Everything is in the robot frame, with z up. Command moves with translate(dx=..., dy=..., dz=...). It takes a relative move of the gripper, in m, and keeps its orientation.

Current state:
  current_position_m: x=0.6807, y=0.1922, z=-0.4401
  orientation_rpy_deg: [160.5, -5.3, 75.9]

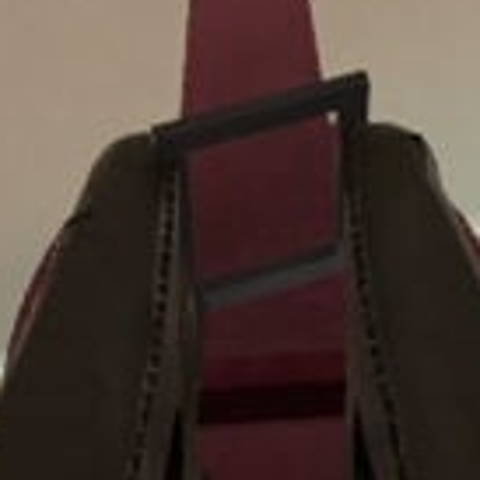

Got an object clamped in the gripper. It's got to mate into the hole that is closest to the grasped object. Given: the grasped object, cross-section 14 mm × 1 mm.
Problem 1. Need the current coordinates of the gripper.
x=0.6807, y=0.1922, z=-0.4401
